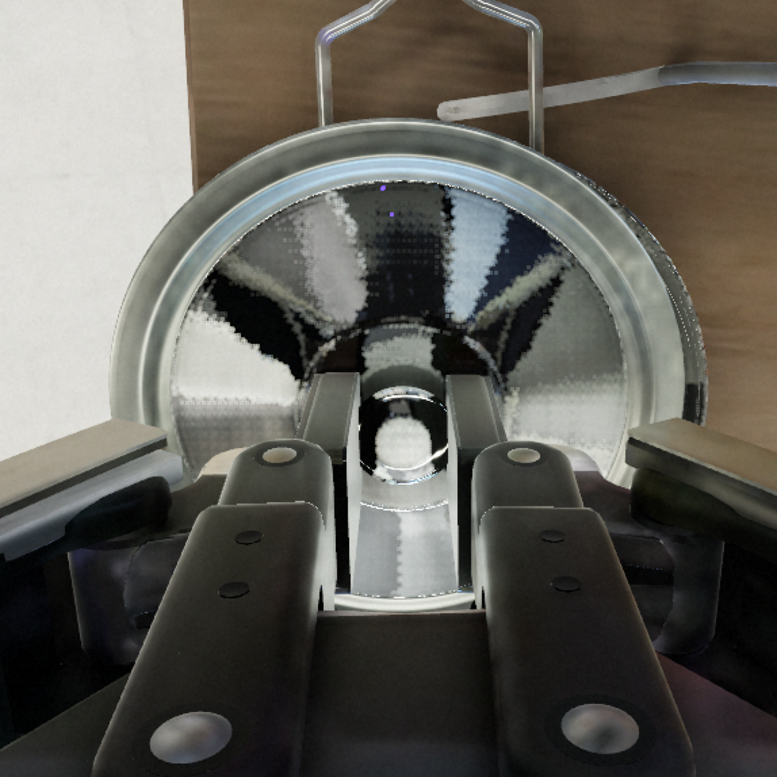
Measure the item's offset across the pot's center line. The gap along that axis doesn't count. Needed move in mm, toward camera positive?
-3 mm
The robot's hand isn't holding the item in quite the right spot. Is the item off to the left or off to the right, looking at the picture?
It's off to the left.
